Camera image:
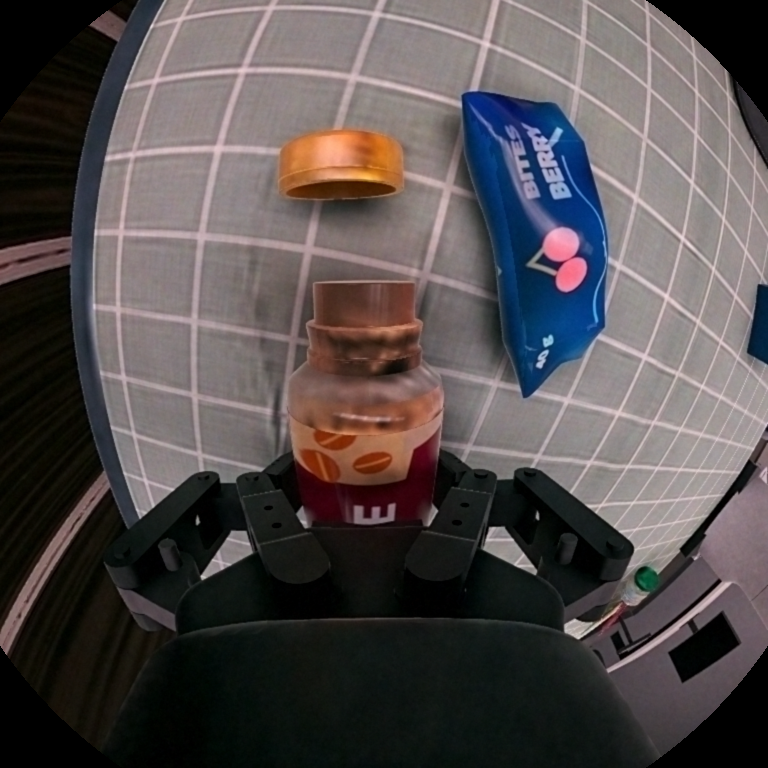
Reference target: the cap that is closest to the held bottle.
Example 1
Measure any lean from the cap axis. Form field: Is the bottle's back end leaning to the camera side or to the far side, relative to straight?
The back end leans 5° to the camera side.
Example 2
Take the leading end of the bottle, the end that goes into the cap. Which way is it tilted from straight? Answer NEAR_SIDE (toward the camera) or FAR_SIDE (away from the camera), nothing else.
FAR_SIDE
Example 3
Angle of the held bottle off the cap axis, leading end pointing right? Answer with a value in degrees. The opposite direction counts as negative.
1
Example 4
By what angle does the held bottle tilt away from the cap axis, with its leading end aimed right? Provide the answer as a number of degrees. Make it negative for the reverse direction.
1
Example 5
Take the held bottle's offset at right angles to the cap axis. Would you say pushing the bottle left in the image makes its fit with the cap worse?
No
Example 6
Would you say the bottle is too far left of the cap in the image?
No
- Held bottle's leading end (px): (364, 281)
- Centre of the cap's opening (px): (341, 191)
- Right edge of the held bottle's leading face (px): (414, 281)
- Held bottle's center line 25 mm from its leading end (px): (364, 356)
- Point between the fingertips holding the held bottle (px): (366, 461)
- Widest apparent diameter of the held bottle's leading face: 102 px
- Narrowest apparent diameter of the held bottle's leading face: 3 px
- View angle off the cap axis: 80°
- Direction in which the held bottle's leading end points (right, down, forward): [0.01, -0.94, -0.33]
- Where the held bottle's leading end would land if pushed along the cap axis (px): (363, 191)
